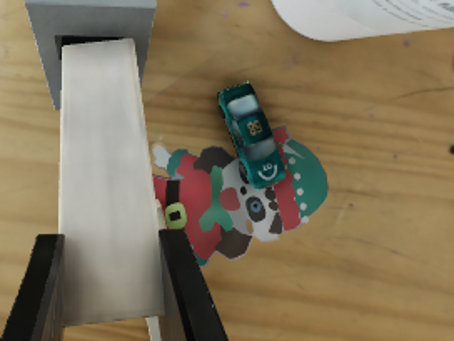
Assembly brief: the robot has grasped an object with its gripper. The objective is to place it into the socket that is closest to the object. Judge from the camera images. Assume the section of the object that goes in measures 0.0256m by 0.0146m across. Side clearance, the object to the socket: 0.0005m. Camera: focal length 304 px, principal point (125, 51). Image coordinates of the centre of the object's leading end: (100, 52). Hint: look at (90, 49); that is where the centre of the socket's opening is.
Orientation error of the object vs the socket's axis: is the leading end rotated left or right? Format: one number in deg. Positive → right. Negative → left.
-5

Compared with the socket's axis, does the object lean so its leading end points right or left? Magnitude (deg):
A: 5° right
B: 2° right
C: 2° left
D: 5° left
D

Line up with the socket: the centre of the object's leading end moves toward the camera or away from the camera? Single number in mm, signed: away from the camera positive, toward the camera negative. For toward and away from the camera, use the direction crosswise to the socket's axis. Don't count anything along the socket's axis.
3.1

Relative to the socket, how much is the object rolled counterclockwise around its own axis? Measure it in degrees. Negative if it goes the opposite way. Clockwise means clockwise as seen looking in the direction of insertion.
6

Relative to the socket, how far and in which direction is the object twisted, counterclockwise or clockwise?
It's twisted 6° counterclockwise.

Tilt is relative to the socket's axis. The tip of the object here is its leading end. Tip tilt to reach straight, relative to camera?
3° away from the camera.

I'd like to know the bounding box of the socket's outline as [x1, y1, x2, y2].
[53, 35, 125, 61]

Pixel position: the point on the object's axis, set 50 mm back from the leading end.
(108, 197)

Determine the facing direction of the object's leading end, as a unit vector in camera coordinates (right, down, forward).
[-0.09, -0.83, 0.55]

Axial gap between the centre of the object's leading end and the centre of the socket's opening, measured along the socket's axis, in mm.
3.6 mm

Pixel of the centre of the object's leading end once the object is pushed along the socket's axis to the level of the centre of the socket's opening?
(100, 44)
